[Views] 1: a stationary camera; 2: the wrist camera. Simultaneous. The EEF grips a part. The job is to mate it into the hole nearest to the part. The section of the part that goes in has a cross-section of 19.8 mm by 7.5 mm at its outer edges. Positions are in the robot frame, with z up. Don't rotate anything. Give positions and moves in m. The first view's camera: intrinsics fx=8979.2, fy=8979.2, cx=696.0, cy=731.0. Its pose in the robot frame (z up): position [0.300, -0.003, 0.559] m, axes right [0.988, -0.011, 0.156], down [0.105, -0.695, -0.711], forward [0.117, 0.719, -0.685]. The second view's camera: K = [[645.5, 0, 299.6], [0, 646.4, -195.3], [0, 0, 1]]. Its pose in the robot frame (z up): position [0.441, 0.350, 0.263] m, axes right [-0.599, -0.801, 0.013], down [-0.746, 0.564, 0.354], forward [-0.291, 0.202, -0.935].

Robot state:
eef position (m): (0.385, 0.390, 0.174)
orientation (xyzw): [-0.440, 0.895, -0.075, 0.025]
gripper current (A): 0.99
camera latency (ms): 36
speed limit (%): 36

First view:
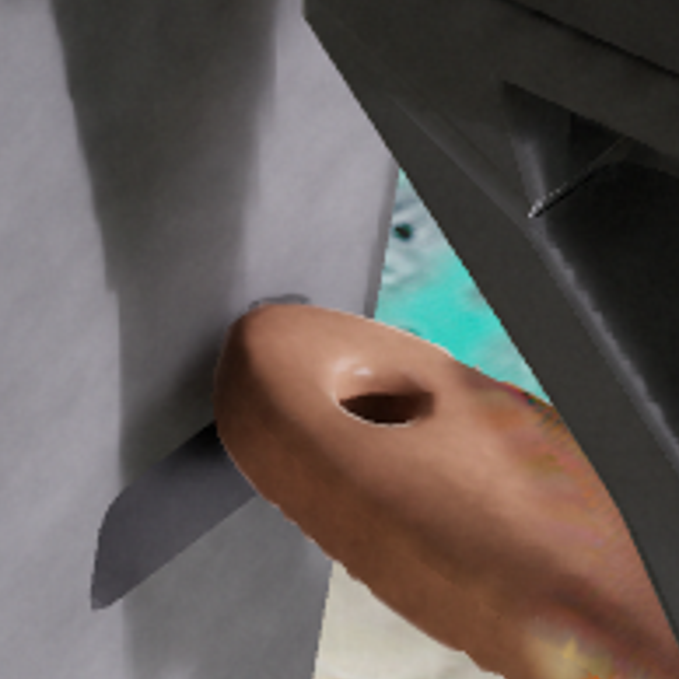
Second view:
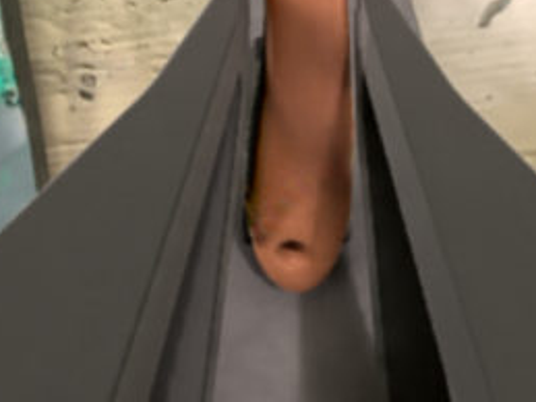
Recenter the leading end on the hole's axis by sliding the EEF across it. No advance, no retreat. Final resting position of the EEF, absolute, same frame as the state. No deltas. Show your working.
Now at (0.385, 0.390, 0.174)
Move by (0.000, 0.000, -0.012)
x: 0.385 + 0.000 = 0.385
y: 0.390 + 0.000 = 0.390
z: 0.174 - 0.012 = 0.162
Answer: (0.385, 0.390, 0.162)
